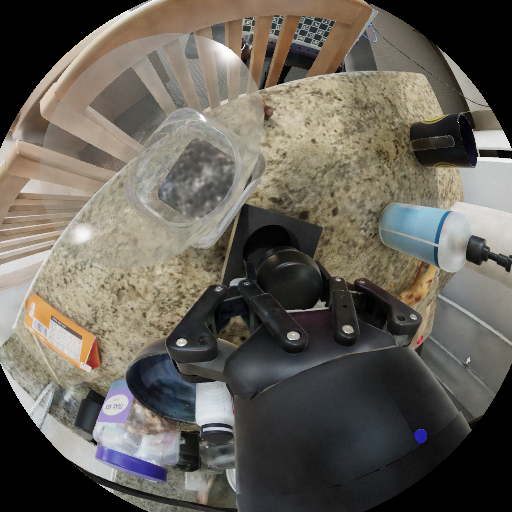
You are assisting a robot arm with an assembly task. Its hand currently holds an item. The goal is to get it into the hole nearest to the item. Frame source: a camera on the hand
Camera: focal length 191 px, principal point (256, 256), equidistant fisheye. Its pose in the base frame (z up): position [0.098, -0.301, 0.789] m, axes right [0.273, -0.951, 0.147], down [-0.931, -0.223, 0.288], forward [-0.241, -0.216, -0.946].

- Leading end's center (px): (282, 270)
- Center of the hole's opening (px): (272, 254)
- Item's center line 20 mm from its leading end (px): (286, 278)
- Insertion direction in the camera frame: [-0.15, -0.29, 0.95]
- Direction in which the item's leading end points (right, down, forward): [-0.05, -0.28, 0.96]
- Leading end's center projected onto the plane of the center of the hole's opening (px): (281, 269)

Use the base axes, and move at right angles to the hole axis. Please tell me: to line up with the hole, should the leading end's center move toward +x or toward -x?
+x

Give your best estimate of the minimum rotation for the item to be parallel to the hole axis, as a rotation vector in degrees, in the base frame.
[6, 1, 0]

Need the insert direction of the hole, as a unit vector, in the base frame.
[0.00, 0.00, -1.00]

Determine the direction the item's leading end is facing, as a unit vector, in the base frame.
[0.02, -0.10, -1.00]

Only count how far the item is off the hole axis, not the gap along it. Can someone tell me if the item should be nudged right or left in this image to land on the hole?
It should be nudged left.

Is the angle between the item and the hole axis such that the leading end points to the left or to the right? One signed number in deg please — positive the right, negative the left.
6

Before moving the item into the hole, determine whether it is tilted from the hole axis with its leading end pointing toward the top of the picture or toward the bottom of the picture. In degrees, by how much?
1° down

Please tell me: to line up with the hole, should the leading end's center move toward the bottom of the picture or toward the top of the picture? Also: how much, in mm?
15.3 mm up

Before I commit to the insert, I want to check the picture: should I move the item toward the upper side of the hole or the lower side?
Move it toward the upper side in the picture.
